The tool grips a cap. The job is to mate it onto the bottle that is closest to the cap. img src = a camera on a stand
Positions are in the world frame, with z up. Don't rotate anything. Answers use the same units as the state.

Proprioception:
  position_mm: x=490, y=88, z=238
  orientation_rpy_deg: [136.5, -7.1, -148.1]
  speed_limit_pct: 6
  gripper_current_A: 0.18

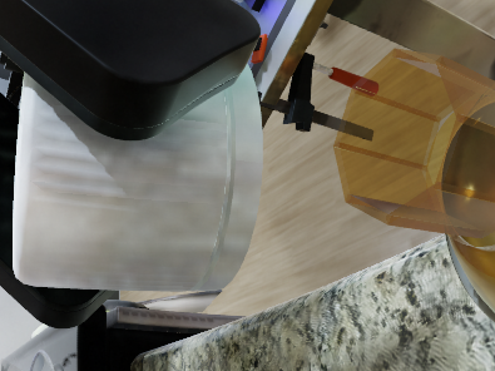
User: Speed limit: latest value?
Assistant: 6%
